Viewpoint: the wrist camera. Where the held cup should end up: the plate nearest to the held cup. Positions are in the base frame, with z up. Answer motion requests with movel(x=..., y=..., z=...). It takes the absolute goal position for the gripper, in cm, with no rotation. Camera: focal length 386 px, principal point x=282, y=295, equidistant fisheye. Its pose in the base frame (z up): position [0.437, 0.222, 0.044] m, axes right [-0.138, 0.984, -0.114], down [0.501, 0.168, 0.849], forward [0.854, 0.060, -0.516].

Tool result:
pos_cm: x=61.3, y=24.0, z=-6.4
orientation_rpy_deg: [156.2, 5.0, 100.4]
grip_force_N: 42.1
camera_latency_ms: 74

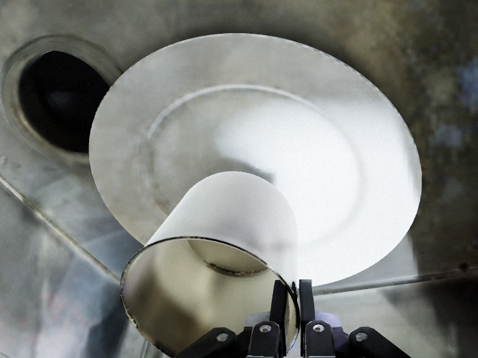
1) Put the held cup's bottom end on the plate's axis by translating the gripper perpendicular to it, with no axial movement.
movel(x=60.0, y=24.1, z=-6.4)
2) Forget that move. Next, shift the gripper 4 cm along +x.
movel(x=65.3, y=24.0, z=-6.4)
